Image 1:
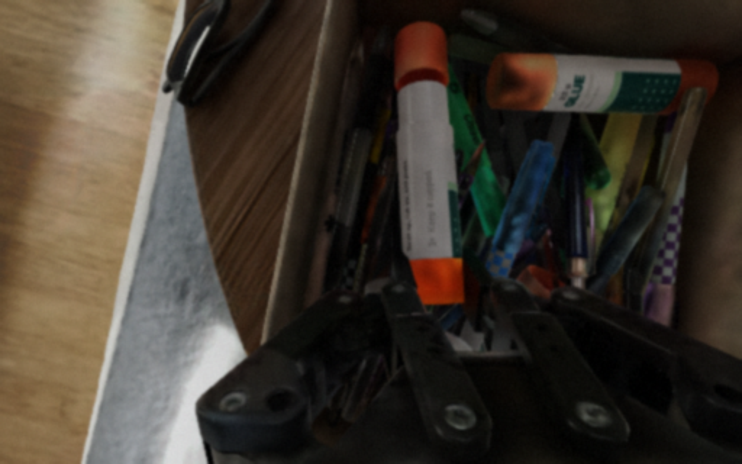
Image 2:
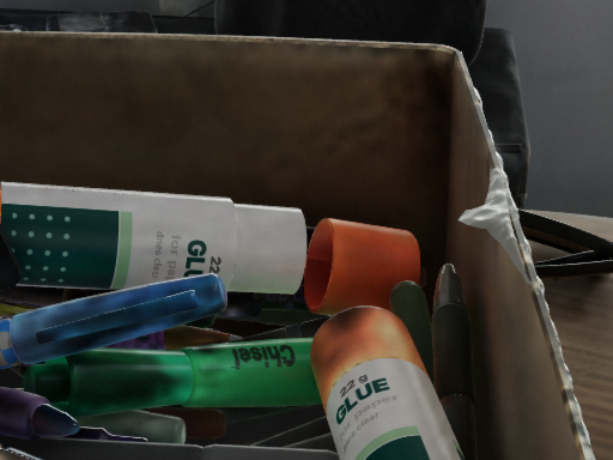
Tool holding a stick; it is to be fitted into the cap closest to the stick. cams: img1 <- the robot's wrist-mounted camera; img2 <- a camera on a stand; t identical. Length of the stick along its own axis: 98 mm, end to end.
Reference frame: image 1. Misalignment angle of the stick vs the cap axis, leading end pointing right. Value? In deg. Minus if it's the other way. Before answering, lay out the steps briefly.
Leading end at [421, 94]
50 mm back along its center line: [428, 195]
If it were straight, that would be at [426, 193]
The difference has a component of 2.1 px right
At about 2.22 px/mm, that's 2.1 / 2.22 = 0.9 mm
Its tail end leans asin(0.9 / 50) = 1° that way, so its leading end points left
Final answer: -1

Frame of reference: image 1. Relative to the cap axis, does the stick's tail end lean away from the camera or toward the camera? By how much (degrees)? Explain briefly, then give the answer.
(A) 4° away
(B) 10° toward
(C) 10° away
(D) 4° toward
Leading end at [421, 94]
50 mm back along its center line: [428, 195]
If it were straight, that would be at [426, 193]
The difference has a component of 2.5 px away from the camera
At about 0.68 px/mm, that's 2.5 / 0.68 = 3.7 mm
Its tail end leans asin(3.7 / 50) = 4° that way, so its leading end points toward the camera
Final answer: A

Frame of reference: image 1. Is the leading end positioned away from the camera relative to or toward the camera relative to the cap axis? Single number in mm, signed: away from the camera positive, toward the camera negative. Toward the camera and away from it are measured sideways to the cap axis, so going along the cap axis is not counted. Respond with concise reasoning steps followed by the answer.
Image 1: leading end at [421, 94], cap at [421, 84]
Image 2: leading end at [294, 251], cap at [318, 265]
Let g be the gap along the axis, d the offset away from image 1's camera, and s the offset to the right in image 1
s ≈ 0.0 mm
In image 1 it looks 4.5 mm out along the axis: 0.83 g + 0.56 d = 4.5
In image 2 it looks -3.0 mm across the axis (down is positive): 0.96 d + 0.27 s = -3.0
Solving: g = 7.5 mm, d = -3.1 mm
Final answer: -3.1
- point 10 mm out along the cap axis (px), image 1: [422, 102]
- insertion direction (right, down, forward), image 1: [-0.01, -0.98, 0.21]
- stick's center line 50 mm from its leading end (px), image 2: [111, 239]
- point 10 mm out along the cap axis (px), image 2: [283, 260]
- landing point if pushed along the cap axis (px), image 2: [320, 254]
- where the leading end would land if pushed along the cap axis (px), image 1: [421, 80]

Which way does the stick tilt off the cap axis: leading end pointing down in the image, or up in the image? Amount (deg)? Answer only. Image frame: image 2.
up, 4°

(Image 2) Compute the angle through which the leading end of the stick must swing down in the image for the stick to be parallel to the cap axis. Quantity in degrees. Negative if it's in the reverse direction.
4
